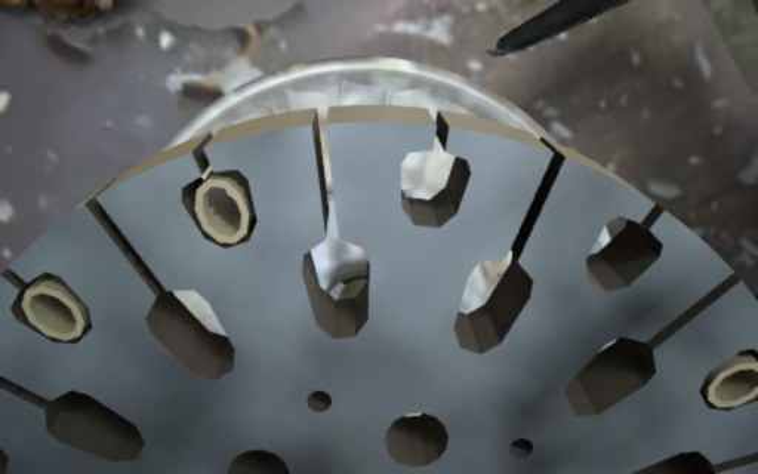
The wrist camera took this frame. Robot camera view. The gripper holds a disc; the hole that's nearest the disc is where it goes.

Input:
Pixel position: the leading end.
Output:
(362, 302)
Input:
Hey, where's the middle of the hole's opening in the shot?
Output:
(363, 319)
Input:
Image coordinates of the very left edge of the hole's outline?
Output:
(314, 320)
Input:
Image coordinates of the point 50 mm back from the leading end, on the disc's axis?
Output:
(366, 410)
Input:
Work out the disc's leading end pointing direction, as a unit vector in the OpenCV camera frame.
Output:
[-0.03, -0.33, 0.94]
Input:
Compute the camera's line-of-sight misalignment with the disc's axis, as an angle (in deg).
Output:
24°
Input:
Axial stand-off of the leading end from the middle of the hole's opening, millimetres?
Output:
Can't tell exactly from nearly end-on: roughly 0 to 20 mm. A side view would help.
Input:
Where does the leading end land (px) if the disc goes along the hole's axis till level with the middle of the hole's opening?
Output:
(362, 300)
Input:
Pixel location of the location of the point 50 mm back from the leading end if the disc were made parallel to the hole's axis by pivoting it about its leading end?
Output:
(364, 365)
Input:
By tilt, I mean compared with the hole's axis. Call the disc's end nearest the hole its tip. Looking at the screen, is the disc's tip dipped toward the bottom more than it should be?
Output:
No
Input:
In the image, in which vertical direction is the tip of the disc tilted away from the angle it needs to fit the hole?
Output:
Up
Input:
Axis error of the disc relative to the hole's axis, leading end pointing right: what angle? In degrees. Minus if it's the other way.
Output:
0
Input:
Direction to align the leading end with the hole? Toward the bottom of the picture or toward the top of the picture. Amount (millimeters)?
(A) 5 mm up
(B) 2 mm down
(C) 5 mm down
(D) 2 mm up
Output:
C
